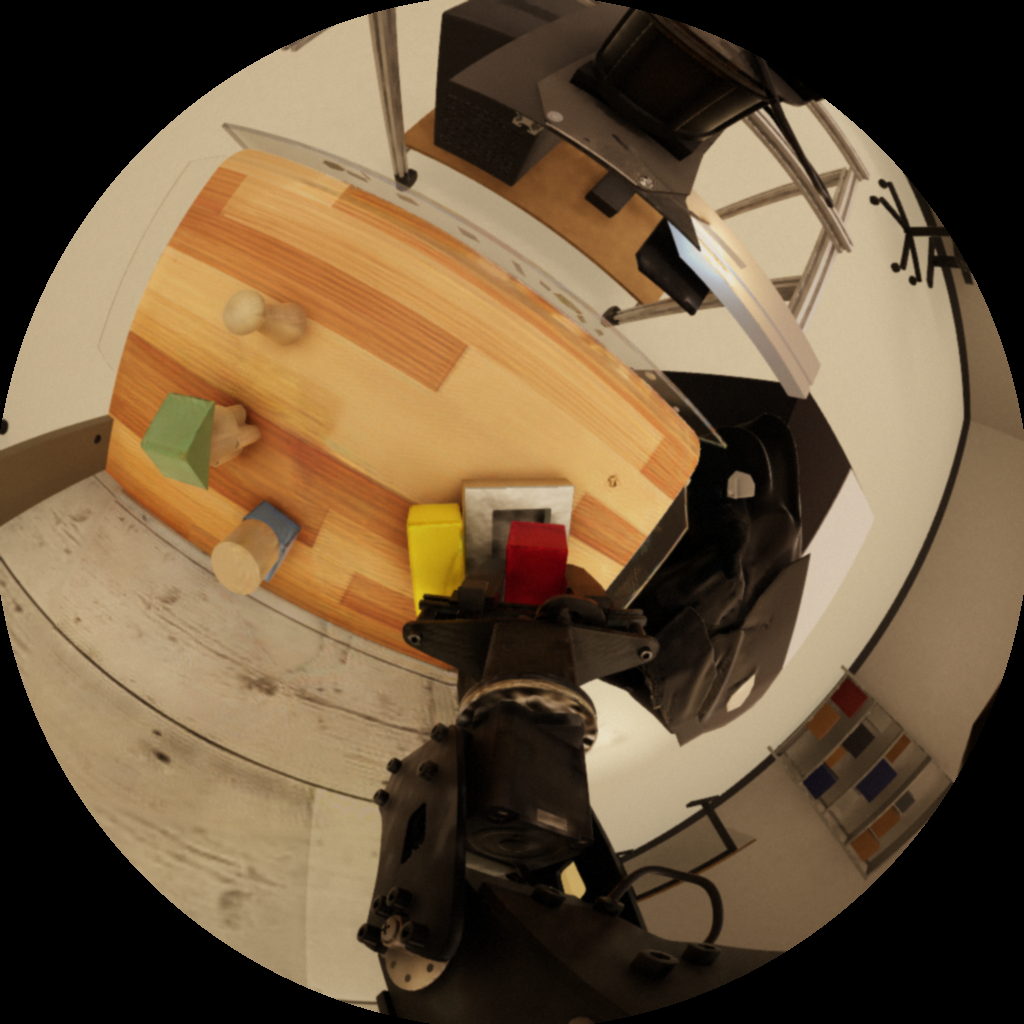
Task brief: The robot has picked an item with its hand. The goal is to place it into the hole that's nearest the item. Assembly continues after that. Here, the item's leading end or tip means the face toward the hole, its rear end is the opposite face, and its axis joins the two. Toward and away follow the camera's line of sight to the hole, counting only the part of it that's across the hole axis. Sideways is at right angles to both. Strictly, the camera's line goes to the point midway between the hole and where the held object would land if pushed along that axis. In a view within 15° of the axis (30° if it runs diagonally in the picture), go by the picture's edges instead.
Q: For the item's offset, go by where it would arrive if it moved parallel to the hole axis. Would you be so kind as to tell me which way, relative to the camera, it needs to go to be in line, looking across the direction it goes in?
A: Toward the camera
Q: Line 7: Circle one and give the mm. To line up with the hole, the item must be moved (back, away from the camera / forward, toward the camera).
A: Forward, toward the camera, 4.1 mm
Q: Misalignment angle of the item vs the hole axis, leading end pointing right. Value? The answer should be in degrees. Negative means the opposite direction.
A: 15
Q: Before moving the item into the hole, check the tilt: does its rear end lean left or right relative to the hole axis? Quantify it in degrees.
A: 15 deg left
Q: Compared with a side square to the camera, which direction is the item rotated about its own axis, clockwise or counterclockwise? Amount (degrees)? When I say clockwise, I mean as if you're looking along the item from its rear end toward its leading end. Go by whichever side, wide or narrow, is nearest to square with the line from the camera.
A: 2 deg clockwise
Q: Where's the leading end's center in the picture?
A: (533, 570)
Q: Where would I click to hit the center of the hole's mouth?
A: (519, 561)
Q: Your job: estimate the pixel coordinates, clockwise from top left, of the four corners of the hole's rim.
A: (492, 510), (551, 508), (542, 603), (490, 607)
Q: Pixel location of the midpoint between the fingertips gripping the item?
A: (533, 577)
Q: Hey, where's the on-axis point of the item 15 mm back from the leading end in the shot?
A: (533, 585)
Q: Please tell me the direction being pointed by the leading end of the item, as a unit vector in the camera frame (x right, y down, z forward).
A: [0.08, -0.37, 0.93]
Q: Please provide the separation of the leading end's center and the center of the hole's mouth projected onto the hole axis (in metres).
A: 0.0095
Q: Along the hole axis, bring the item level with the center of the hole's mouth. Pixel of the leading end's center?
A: (529, 562)
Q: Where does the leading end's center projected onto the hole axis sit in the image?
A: (523, 569)
